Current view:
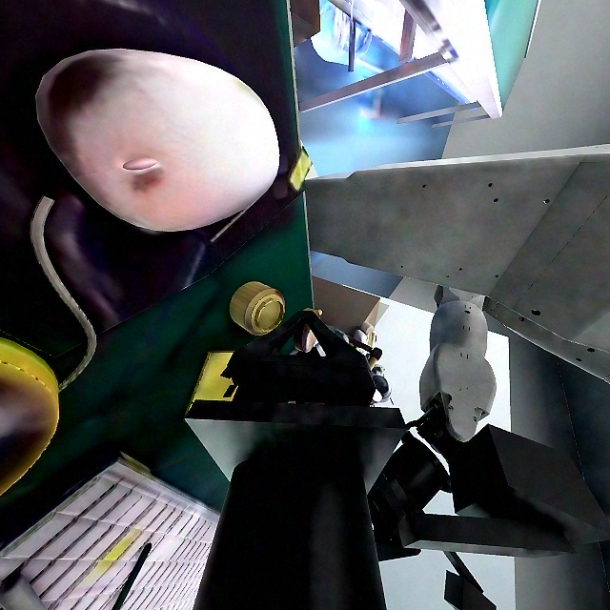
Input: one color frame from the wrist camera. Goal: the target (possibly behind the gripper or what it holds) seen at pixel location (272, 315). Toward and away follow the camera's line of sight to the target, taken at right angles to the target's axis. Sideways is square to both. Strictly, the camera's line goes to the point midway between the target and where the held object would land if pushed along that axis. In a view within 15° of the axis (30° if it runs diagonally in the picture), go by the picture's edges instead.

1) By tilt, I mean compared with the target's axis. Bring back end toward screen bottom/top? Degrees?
Toward screen bottom, 12°
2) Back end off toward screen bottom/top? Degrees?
Toward screen top, 12°
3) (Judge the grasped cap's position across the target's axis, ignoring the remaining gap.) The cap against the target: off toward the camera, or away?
away
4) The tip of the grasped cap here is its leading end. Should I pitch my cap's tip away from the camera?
Yes.
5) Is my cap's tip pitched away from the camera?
No.
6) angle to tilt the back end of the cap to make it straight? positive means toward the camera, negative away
+6°
